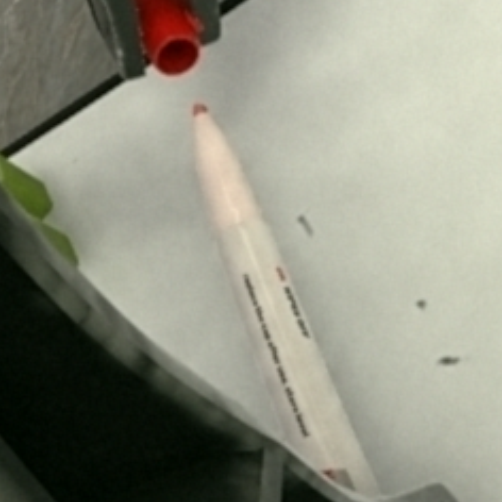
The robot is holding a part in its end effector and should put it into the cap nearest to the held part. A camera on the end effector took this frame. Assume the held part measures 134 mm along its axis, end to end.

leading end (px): [197, 104]
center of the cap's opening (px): [177, 56]
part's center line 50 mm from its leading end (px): [273, 317]
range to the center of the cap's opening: 14.7 cm
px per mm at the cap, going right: 4.8
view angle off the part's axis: 50°
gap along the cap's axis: 5.3 mm
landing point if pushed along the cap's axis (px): [188, 89]
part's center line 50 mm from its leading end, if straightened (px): [305, 288]
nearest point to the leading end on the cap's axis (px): [185, 71]
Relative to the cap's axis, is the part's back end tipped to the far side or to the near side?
far side
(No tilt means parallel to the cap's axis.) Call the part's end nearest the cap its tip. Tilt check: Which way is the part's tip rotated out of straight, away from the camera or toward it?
The tip is rotated 5° toward the camera.
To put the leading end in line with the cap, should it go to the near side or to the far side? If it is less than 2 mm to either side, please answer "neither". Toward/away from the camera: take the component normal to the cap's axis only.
near side
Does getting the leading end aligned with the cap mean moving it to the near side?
yes
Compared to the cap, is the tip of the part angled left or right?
Right.
